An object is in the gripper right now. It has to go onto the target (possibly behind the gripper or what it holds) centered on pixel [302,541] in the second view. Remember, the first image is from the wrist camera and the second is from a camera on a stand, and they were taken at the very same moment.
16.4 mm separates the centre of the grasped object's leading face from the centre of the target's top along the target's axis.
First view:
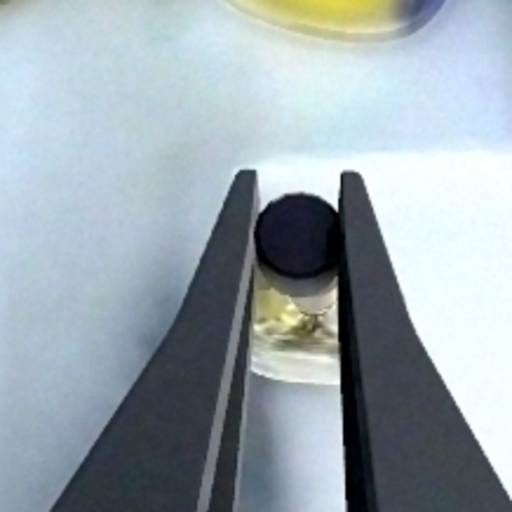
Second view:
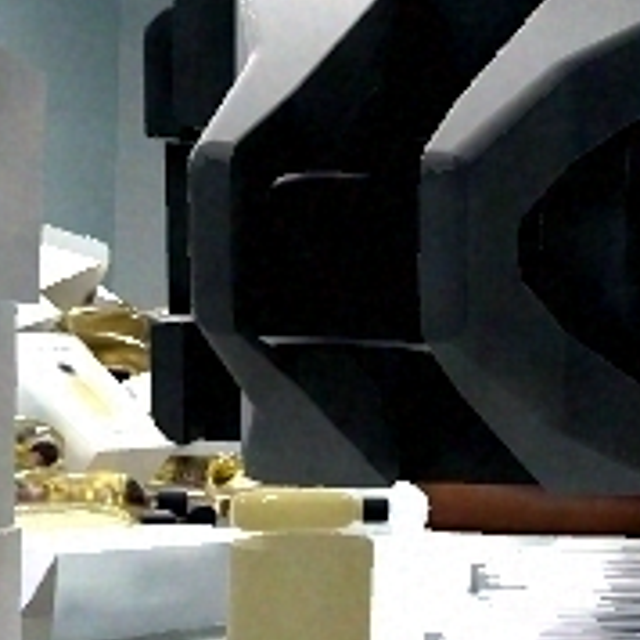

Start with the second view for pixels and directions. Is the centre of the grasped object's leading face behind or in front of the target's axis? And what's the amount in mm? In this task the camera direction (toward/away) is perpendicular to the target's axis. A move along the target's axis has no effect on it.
2.0 mm behind

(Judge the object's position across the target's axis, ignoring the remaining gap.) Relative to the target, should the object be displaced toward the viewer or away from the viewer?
Toward the viewer

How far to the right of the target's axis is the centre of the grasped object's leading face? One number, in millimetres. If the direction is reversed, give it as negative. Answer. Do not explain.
3.6

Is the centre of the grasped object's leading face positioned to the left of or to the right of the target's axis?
right

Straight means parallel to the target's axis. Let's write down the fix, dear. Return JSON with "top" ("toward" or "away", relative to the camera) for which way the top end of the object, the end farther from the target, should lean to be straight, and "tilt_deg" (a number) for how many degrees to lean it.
{"top": "toward", "tilt_deg": 2}
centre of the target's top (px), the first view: (314, 267)
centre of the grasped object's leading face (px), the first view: (299, 256)
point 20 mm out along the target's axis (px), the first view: (315, 234)
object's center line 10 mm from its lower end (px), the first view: (299, 240)
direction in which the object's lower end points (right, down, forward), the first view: [0.02, 0.47, 0.88]
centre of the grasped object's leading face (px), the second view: (352, 349)
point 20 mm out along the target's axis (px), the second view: (310, 304)
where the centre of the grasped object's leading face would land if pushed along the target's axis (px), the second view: (346, 537)
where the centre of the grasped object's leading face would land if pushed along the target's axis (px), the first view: (299, 281)
